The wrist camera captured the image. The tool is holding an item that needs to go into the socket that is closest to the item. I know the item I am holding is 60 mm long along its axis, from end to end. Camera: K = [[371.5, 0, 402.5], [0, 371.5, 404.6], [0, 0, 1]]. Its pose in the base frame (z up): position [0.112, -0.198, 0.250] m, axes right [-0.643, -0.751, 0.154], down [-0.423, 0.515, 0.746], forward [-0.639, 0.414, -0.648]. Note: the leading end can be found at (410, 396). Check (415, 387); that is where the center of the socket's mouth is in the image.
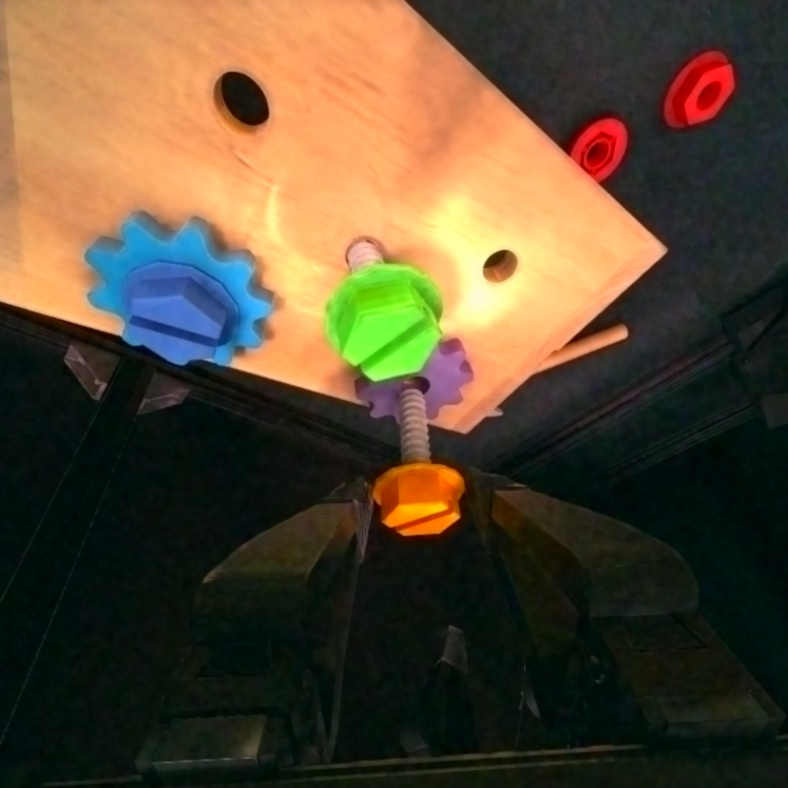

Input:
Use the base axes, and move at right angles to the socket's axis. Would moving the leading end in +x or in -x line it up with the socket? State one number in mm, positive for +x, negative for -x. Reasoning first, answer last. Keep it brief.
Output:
Move right ≈ 3.1 mm, along [-0.51, -0.86, 0.00]
Move away from the camera ≈ -2.9 mm, along [-0.86, 0.51, 0.00]
x: 3.1 × -0.51 + -2.9 × -0.86 = 0.9 mm
Final answer: +0.9
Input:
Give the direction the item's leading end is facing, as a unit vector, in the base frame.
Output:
[-0.10, -0.07, -0.99]
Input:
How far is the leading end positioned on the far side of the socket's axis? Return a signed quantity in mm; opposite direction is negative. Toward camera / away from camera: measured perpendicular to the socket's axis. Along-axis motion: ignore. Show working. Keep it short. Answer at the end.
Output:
Leading end at (410, 396), socket at (415, 387)
Gap along the axis ≈ 2.0 mm
Pushed straight in, it lands at (409, 393)
Its miss has a component of 4.3 px away from the camera
Scale that way ≈ 1.48 px/mm
Offset = 4.3 / 1.48 = 2.9 mm
Final answer: +2.9
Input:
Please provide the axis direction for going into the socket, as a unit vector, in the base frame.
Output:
[0.00, 0.00, -1.00]
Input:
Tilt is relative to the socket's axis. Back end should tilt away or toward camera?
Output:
away
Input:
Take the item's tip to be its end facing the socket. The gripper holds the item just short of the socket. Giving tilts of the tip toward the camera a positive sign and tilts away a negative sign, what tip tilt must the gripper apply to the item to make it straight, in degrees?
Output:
+3°
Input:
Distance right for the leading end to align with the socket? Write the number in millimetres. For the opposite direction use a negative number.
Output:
+3.1
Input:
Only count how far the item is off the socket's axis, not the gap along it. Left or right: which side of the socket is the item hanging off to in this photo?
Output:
left
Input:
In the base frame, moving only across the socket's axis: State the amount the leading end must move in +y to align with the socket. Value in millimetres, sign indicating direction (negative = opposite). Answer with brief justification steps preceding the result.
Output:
Move right ≈ 3.1 mm, along [-0.51, -0.86, 0.00]
Move away from the camera ≈ -2.9 mm, along [-0.86, 0.51, 0.00]
y: 3.1 × -0.86 + -2.9 × 0.51 = -4.1 mm
Final answer: -4.1
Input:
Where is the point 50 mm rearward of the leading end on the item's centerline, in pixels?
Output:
(418, 495)
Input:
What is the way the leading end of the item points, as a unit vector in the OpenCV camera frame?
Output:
[-0.04, -0.73, 0.68]
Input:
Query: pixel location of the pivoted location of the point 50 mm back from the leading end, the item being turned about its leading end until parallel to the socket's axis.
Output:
(433, 496)
